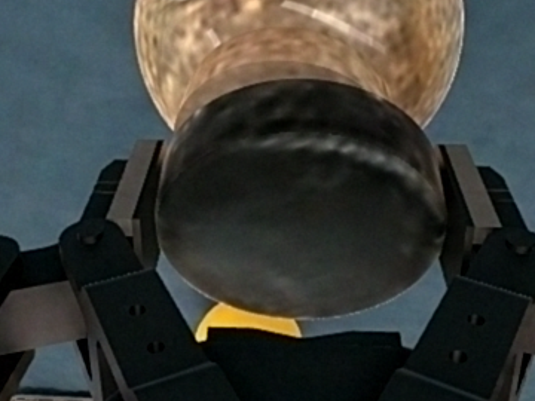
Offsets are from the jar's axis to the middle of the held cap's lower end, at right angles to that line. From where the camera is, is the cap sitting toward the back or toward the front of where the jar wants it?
back
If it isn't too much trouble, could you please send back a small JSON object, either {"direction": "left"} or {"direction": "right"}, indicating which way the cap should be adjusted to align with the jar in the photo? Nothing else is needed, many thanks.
{"direction": "left"}
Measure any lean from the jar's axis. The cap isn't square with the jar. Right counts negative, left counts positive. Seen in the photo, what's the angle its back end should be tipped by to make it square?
3°
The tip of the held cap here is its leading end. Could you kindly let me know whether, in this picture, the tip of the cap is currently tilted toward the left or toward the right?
The tip is tilted toward the left.
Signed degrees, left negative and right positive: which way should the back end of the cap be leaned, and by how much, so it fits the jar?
-3°
